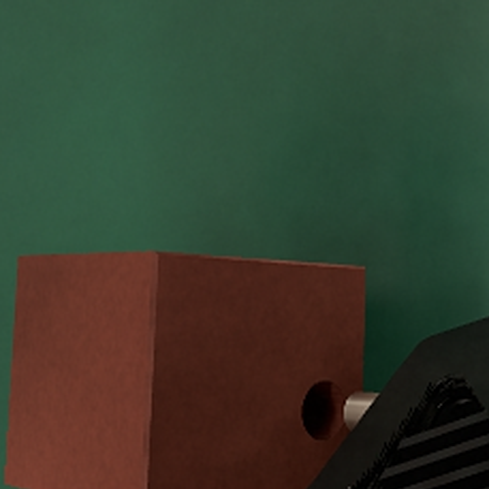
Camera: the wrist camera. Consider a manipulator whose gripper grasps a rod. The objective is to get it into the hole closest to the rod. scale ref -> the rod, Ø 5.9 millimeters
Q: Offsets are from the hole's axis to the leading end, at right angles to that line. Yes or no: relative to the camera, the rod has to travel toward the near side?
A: Yes
